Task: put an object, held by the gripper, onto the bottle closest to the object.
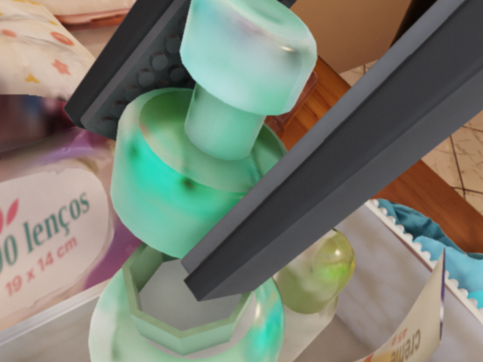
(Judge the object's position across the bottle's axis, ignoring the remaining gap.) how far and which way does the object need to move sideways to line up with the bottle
1.2 mm left

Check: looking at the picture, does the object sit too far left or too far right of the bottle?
Too far right

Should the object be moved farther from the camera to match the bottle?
No

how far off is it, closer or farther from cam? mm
farther, 15.3 mm

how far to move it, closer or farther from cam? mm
closer, 15.3 mm

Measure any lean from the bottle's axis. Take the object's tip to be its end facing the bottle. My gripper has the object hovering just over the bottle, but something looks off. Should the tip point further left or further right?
Further right.

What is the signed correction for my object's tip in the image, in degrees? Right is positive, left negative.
14°

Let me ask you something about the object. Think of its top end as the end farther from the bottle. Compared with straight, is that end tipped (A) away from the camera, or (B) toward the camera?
A
